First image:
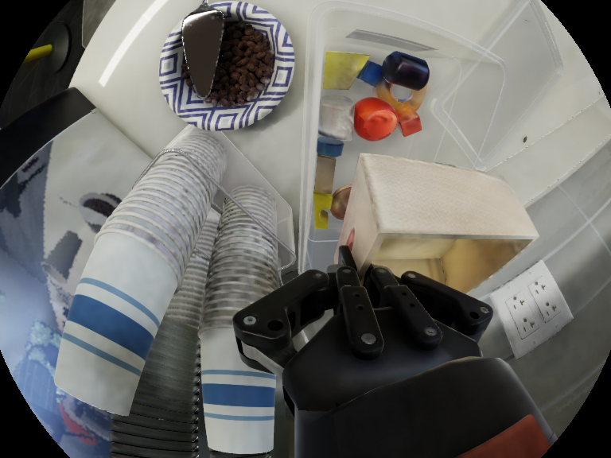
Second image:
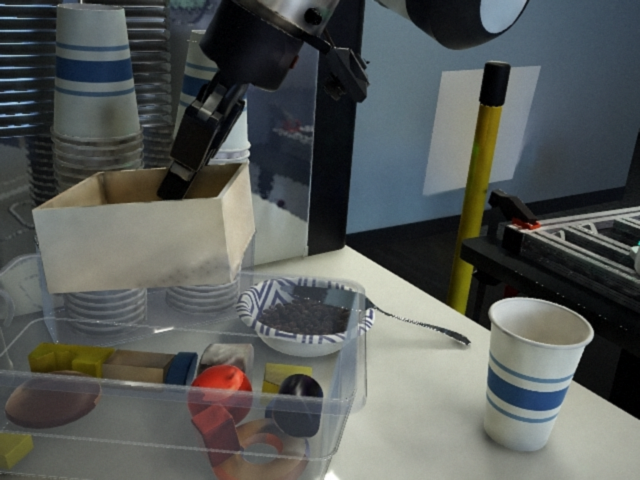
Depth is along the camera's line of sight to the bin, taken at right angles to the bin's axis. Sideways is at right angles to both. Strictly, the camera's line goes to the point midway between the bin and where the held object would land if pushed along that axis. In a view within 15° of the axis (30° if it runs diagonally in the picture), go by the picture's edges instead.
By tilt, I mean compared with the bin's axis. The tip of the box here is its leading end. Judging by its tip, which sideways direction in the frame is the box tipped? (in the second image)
Right

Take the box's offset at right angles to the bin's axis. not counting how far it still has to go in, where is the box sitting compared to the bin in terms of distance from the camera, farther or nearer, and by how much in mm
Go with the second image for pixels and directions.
farther, 2.7 mm

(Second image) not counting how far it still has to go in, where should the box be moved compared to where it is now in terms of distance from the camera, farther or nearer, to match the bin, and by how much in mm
nearer, 2.7 mm

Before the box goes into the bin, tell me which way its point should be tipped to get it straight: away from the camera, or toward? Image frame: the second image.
Away
